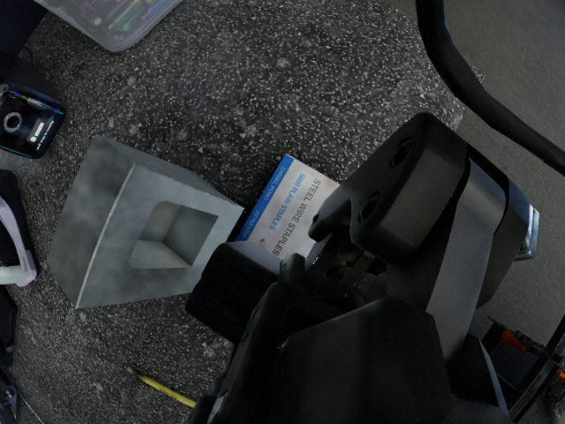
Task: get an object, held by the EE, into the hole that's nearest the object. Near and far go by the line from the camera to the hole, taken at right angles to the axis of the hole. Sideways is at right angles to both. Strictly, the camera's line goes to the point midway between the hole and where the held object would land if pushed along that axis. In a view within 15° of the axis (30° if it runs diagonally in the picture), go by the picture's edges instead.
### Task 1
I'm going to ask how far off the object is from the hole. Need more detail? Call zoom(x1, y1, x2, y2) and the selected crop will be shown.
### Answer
zoom(50, 130, 290, 370)
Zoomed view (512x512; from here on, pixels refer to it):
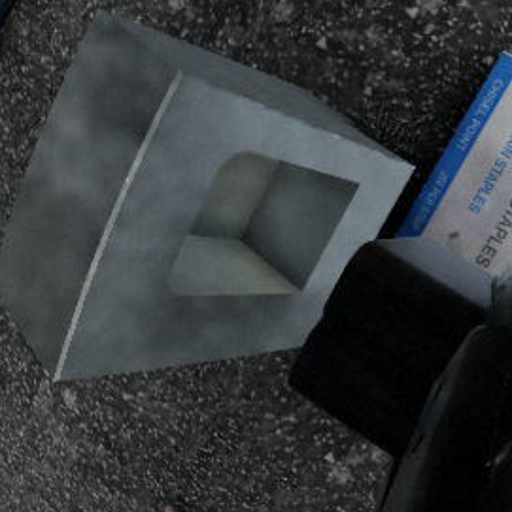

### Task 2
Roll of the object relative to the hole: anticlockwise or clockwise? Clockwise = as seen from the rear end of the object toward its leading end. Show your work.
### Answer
Across its leading end, its midline runs from [325, 362] to [396, 235]
Matched to the hole, that would run from [326, 362] to [396, 235]
So it's rolled about 2° clockwise
Answer: Clockwise

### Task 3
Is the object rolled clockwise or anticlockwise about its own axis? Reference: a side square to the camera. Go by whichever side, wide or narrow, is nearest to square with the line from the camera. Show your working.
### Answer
Across its leading end, its midline runs from [325, 362] to [396, 235]
Square to the camera, that would run from [318, 365] to [401, 237]
So it's rolled about 17° anticlockwise
Answer: Anticlockwise

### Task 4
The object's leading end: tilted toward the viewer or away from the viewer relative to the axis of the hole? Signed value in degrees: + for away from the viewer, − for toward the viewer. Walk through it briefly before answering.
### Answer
Leading end at [359, 301]
20 mm back along its center line: [426, 344]
If it were straight, that would be at [421, 347]
The difference has a component of 3.7 px away from the viewer
At about 1.07 px/mm, that's 3.7 / 1.07 = 3.5 mm
Its rear end leans asin(3.5 / 20) = 10° that way, so its leading end points toward the viewer
Answer: -10

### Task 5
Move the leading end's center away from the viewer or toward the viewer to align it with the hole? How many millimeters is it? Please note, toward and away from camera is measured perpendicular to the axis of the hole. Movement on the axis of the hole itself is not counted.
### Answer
Toward, 5.7 mm

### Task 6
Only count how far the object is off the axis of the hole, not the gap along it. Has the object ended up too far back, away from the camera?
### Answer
Yes

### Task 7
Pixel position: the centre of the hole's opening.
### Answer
[271, 233]

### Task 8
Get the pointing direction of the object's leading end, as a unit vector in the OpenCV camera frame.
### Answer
[-0.86, -0.50, 0.14]

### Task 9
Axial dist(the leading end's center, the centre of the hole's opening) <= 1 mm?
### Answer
No

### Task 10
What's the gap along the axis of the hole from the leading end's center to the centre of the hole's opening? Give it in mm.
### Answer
29.4 mm

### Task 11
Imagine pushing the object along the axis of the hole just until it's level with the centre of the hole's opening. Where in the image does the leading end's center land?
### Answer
[280, 239]

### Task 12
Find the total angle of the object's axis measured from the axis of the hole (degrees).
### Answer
11°
